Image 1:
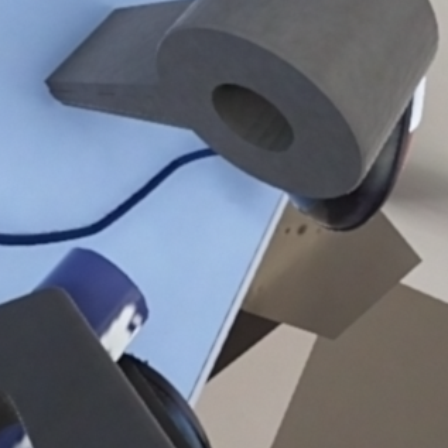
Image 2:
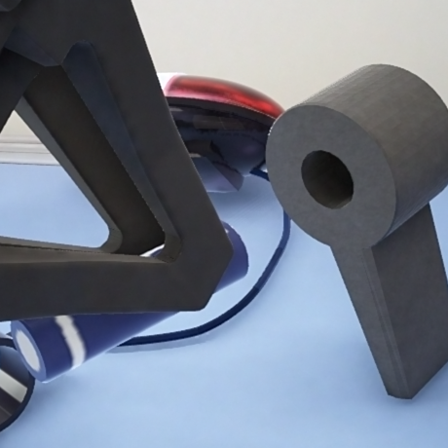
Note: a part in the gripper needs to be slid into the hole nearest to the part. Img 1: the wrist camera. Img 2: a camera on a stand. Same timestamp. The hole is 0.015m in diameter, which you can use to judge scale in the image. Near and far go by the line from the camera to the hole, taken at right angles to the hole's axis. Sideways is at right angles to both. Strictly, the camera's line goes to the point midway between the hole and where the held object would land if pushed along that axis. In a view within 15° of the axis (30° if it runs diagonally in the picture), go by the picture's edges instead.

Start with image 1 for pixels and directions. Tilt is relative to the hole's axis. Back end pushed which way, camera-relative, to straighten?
Away from the camera.
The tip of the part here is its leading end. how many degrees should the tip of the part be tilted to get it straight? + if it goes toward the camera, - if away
+8°
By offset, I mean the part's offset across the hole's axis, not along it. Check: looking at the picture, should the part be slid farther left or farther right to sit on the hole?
Farther right
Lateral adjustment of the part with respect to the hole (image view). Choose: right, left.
Right
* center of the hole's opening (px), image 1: x=251, y=118
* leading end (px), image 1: x=114, y=275
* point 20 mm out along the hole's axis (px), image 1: x=178, y=216
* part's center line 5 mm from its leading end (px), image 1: x=90, y=304
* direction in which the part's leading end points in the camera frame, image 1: [0.57, -0.59, 0.57]
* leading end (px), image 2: x=232, y=247
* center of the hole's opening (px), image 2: x=326, y=180
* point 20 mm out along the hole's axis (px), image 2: x=272, y=217
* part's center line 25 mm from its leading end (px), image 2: x=138, y=294
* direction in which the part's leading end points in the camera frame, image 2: [0.78, -0.39, 0.48]
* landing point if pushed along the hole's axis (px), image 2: x=322, y=185
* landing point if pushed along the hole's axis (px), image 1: x=240, y=109
